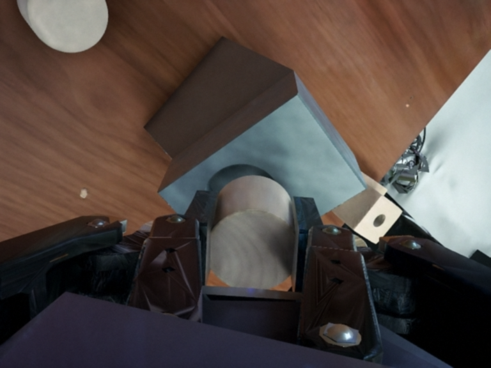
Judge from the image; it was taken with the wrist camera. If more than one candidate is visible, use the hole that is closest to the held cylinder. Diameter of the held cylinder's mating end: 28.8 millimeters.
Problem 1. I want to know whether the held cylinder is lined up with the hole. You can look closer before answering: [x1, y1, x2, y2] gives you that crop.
[160, 130, 370, 340]
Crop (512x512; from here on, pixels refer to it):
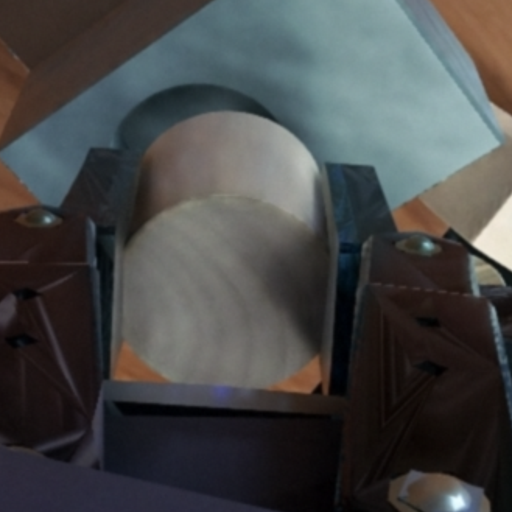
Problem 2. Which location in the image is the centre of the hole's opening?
(200, 167)
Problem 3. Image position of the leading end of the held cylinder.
(227, 200)
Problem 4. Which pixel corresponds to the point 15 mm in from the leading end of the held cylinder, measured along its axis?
(225, 245)
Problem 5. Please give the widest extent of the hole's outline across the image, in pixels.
185
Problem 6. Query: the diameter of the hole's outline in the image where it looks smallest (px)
161
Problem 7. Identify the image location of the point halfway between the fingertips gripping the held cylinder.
(228, 222)
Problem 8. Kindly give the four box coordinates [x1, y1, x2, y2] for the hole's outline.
[108, 83, 293, 245]
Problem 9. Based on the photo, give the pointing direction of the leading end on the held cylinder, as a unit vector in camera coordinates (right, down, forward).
[0.04, -0.36, 0.93]
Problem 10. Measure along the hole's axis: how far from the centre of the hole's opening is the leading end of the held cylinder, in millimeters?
13.5 mm
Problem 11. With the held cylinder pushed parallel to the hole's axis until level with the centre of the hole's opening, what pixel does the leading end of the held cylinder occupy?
(230, 157)
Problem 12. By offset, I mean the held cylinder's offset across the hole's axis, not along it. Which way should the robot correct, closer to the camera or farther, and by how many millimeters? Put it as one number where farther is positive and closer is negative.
+2.1 mm
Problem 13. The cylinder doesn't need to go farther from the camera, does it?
Yes, it does.
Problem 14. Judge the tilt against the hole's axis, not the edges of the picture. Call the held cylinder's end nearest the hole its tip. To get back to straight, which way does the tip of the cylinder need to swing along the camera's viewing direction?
Toward the camera
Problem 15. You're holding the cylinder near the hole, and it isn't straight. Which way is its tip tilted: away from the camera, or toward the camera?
away
